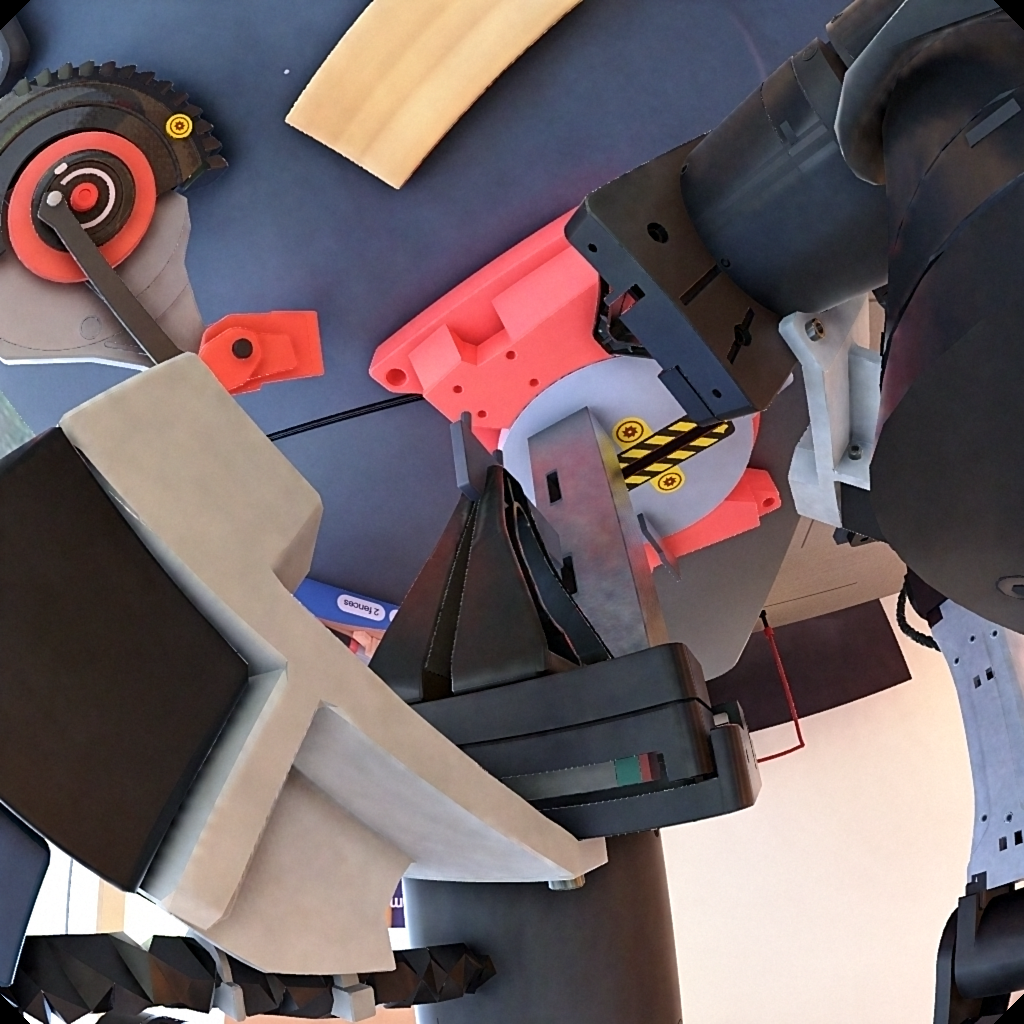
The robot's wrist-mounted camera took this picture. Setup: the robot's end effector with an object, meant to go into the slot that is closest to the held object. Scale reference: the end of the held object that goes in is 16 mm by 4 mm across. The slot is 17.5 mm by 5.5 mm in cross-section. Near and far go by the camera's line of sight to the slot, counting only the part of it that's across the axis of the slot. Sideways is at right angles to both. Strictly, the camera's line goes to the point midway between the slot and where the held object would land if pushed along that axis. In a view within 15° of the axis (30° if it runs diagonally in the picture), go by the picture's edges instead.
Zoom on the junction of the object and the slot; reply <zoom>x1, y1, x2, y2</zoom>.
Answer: <zoom>510, 500, 630, 620</zoom>
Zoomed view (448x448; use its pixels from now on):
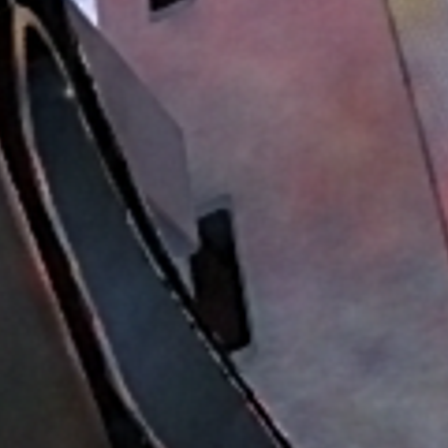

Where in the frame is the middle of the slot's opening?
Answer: (216, 282)

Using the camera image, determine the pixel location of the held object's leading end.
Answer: (176, 196)

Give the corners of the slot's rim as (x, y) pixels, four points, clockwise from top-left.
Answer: (183, 224), (228, 205), (251, 345), (204, 364)

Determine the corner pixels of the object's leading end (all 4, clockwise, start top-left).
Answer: (149, 141), (184, 128), (203, 255), (166, 268)

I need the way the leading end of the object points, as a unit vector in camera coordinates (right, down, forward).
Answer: [0.49, 0.53, 0.69]

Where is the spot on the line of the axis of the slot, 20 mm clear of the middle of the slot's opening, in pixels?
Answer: (115, 192)

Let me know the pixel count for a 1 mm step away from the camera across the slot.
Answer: 7.4

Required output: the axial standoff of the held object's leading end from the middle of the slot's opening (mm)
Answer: 11.6

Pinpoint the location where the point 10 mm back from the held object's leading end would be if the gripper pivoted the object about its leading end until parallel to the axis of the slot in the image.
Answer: (123, 148)

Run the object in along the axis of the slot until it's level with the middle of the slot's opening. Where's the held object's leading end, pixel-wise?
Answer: (231, 248)

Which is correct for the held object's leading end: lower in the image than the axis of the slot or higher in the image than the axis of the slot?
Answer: higher

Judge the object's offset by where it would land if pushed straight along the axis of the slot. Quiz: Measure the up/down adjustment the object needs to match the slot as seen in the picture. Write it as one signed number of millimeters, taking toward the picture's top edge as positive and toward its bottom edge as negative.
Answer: -3.6 mm
